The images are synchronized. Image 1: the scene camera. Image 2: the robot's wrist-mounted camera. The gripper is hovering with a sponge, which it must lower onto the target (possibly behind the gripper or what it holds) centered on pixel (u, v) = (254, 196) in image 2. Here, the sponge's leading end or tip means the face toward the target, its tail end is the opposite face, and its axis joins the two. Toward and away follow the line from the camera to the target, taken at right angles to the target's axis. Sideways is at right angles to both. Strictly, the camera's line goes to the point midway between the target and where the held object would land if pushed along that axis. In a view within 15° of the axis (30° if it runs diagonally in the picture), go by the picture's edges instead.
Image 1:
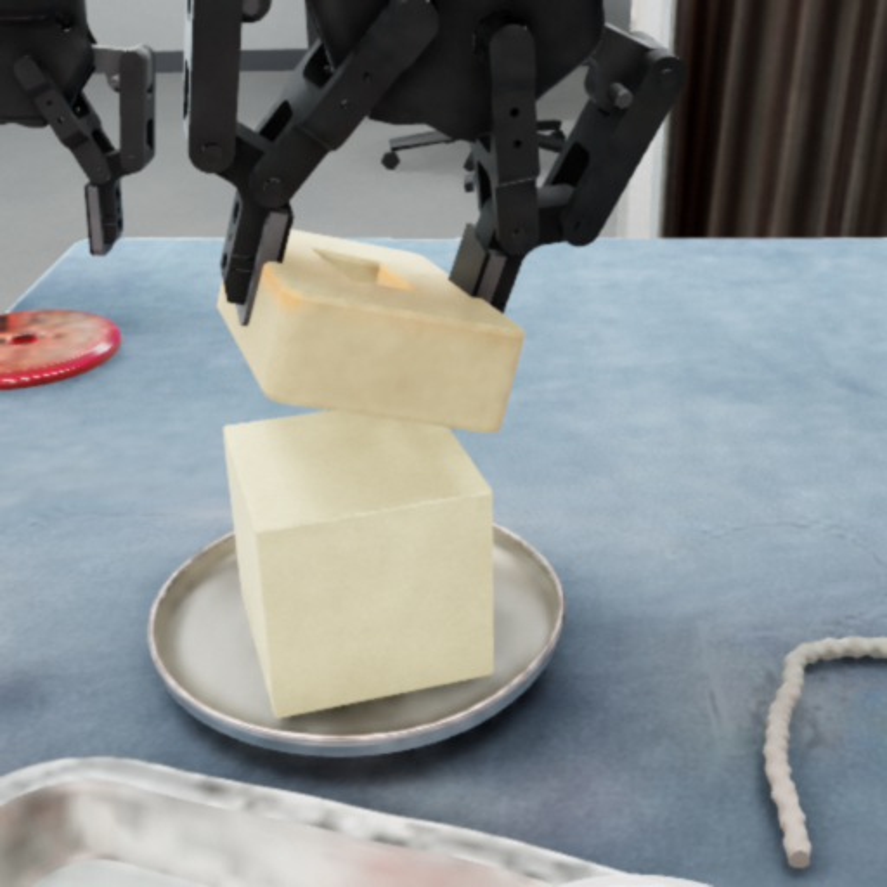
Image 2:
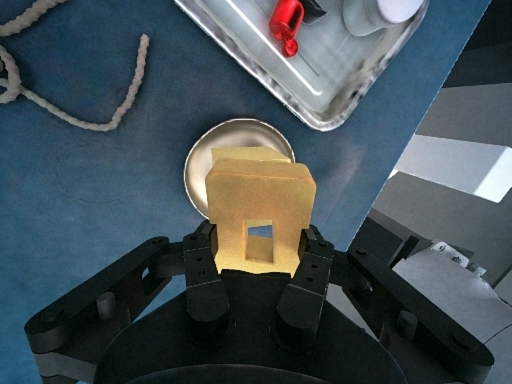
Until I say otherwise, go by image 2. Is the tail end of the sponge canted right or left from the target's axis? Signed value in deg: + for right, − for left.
-17

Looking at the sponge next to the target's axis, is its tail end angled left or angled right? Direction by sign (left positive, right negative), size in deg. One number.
17

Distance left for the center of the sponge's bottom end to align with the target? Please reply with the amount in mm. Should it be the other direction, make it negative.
-5.2

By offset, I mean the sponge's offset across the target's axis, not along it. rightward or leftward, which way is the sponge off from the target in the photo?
leftward

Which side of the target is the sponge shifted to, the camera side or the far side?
The far side, 6.0 mm.

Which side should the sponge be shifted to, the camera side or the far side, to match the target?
The camera side, 6.0 mm.

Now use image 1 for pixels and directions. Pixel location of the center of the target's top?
[350, 455]

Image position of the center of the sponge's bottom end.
[346, 366]

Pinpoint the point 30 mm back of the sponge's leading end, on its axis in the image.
[367, 270]

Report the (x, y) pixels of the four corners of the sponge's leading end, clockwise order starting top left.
[214, 306], [404, 337], [504, 437], [266, 404]

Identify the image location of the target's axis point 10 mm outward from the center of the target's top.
[348, 426]

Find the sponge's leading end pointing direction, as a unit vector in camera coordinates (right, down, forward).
[-0.23, 0.93, 0.28]

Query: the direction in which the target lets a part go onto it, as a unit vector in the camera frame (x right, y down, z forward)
[0.02, 0.89, 0.46]

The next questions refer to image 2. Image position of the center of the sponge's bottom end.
[259, 217]

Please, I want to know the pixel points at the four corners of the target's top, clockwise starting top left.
[213, 162], [291, 158], [285, 223], [218, 232]

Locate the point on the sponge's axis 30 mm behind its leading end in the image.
[257, 242]

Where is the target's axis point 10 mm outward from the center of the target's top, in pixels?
[256, 200]

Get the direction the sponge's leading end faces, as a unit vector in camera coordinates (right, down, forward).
[0.05, -0.48, 0.88]

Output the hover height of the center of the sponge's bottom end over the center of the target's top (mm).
26.7 mm

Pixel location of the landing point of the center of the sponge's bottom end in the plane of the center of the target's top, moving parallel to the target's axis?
[252, 203]

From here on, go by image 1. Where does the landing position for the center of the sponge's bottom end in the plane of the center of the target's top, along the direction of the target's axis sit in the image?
[351, 444]

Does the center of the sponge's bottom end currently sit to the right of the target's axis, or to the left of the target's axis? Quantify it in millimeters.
right, 0.5 mm
